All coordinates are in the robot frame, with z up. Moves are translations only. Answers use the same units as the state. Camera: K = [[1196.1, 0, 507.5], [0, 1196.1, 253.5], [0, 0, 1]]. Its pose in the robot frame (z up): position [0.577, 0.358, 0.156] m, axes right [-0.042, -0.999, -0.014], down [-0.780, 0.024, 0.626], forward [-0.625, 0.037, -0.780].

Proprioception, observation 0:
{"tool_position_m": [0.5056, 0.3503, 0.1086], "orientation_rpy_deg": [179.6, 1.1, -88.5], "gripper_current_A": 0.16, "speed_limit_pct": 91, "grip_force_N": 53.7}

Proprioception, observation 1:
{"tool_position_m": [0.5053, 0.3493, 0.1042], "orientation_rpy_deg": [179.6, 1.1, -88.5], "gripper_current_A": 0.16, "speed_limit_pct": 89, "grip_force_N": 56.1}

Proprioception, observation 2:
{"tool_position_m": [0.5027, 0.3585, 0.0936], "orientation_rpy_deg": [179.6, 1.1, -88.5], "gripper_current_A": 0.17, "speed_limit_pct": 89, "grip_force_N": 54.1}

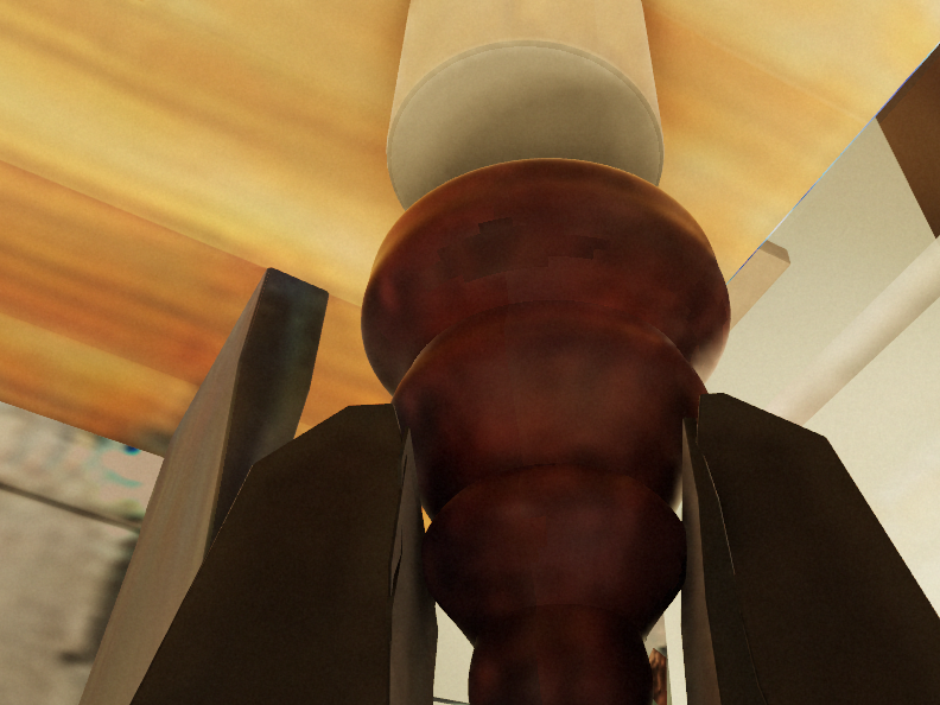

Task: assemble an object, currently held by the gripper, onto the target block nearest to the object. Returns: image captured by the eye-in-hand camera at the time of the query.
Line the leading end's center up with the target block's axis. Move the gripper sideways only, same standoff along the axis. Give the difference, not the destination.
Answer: [0.0032, 0.0016, 0.0000]
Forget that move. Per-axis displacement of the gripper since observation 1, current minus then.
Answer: [-0.0026, 0.0092, -0.0106]
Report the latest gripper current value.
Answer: 0.17 A
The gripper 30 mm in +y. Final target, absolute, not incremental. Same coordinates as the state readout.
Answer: [0.5027, 0.3885, 0.0936]
